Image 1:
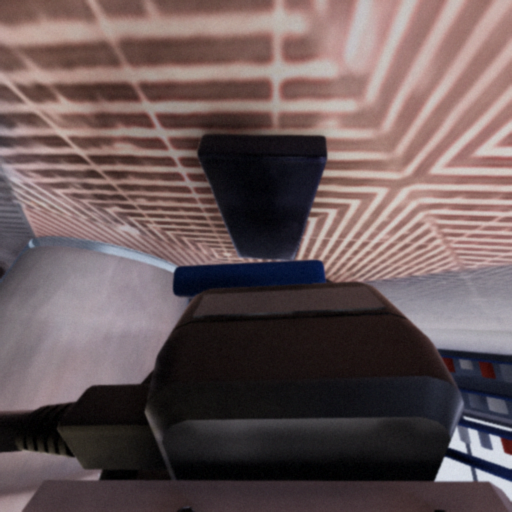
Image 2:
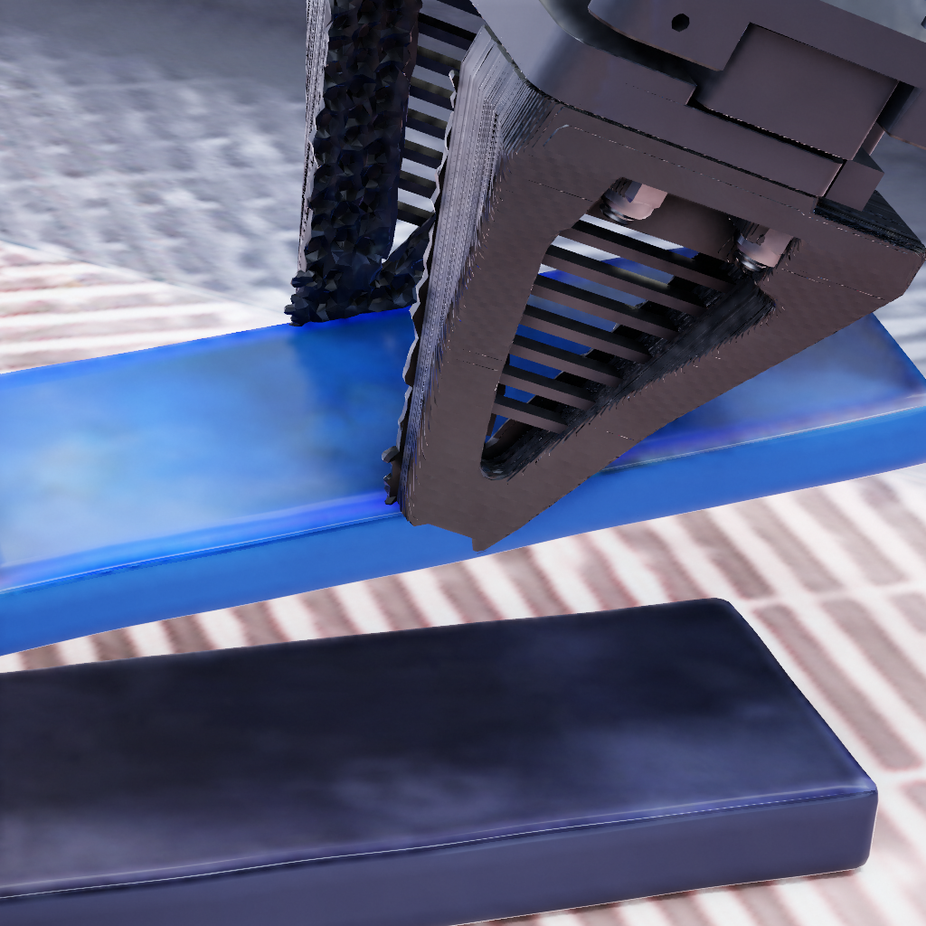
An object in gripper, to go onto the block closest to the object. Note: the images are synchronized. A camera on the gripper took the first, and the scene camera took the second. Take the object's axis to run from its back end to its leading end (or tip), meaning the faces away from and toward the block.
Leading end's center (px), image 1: (258, 283)
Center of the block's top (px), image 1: (264, 229)
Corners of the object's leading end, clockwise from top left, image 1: (171, 264), (325, 256), (288, 290), (235, 292)
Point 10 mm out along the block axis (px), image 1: (263, 240)
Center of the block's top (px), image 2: (379, 731)
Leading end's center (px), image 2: (422, 459)
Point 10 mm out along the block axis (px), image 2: (382, 675)
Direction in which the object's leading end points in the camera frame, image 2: [0.02, 0.82, 0.57]
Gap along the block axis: 46.3 mm
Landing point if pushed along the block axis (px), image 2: (405, 727)
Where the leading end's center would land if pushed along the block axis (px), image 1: (263, 226)
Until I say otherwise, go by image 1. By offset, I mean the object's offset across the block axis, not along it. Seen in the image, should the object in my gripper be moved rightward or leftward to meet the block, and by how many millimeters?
Rightward, 0.8 mm
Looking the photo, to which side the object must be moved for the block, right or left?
Right
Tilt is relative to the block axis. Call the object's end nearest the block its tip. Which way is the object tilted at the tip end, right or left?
Left
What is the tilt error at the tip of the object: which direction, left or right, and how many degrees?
Left, 7.6°
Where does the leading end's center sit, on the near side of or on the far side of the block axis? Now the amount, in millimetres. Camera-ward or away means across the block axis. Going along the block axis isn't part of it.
4.4 mm to the near side
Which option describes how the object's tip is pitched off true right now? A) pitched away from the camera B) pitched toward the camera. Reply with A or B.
B
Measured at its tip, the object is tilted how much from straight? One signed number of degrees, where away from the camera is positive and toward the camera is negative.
-6.8°
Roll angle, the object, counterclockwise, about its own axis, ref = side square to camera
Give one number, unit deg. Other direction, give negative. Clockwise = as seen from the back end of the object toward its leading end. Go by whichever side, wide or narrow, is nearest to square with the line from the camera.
3.0
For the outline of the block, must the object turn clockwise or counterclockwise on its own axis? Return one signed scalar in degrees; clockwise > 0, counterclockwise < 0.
-0.3
